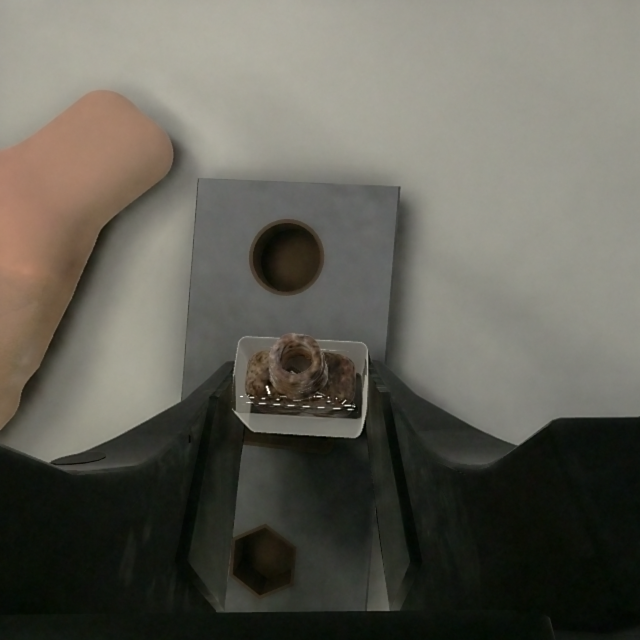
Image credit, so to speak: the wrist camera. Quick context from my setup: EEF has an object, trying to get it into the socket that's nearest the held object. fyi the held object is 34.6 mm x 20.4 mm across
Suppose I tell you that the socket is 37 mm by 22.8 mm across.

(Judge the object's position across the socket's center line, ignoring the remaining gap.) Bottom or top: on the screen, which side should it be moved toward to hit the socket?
bottom
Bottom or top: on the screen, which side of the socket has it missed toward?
top
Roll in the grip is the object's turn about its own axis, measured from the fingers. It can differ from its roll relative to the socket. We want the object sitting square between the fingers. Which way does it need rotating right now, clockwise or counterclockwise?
It needs rotating counterclockwise, by 4.9°.
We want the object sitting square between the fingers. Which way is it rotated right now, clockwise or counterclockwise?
Right now it's rotated clockwise, by 4.9°.
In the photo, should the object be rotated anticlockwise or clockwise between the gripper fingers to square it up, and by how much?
It should be rotated 4.9° anticlockwise between the fingers.
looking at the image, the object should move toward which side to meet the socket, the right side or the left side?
the left side
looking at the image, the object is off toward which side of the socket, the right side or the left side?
the right side
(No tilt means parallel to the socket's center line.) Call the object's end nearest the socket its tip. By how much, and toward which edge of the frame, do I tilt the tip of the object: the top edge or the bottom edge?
22.5° toward the top edge
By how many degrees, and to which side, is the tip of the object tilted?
5.5° to the left
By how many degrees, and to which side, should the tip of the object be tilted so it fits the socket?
5.5° to the right
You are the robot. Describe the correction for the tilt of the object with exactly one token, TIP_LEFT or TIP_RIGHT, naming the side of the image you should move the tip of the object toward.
TIP_RIGHT
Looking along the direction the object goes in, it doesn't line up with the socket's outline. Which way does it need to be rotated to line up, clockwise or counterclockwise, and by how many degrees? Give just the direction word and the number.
clockwise 2.8
